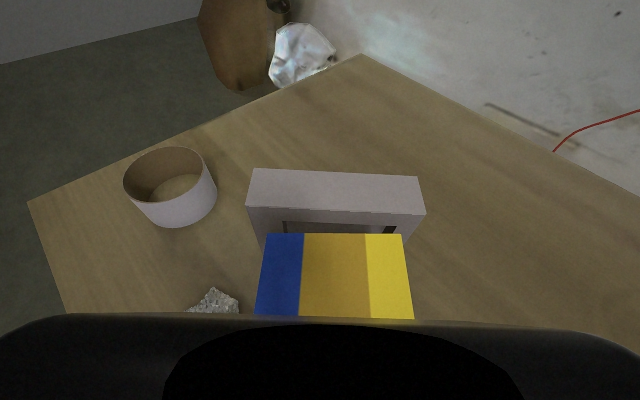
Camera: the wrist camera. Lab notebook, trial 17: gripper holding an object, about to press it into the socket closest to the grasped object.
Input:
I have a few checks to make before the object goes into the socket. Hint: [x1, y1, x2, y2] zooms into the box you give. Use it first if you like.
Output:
[160, 100, 460, 400]
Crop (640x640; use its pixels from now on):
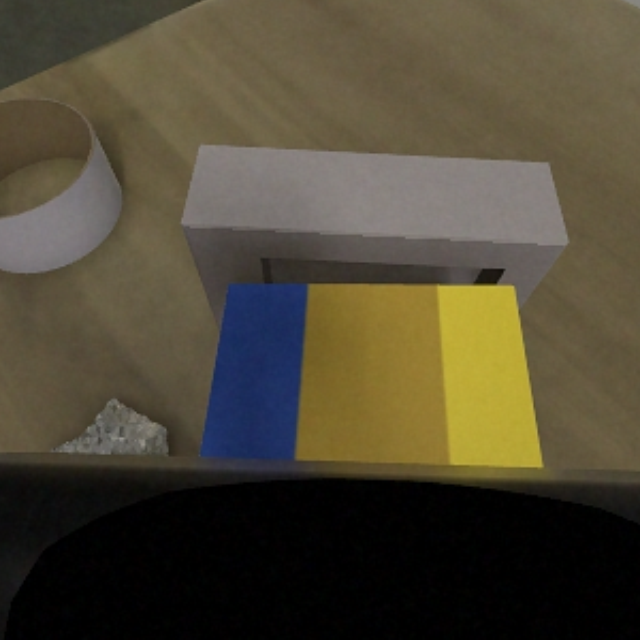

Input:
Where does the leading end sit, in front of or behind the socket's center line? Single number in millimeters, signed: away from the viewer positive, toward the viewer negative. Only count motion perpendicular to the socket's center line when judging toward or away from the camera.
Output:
-21.2

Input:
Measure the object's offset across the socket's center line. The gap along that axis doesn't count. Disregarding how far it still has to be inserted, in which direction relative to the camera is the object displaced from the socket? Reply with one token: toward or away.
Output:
toward

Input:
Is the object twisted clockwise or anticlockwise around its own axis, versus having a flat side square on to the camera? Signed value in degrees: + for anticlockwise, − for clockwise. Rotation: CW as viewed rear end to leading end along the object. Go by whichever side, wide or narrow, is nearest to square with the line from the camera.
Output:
1

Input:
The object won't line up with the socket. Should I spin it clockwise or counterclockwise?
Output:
Spin it 6° clockwise.

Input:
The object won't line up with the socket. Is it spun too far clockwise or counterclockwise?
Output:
It's spun 6° too far counterclockwise.

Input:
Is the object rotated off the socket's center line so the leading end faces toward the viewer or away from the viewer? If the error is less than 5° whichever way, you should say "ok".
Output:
ok

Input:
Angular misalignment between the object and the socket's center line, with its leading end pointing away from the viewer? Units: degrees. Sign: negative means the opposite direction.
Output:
-1
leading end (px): [369, 321]
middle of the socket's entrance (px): [375, 299]
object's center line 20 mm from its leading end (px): [369, 380]
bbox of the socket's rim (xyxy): [260, 257, 505, 333]
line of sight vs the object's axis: 68°
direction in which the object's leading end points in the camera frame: [0.04, -0.83, 0.56]
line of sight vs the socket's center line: 64°
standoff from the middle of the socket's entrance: 18.3 mm
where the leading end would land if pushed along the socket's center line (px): [369, 273]
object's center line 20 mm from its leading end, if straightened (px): [370, 380]
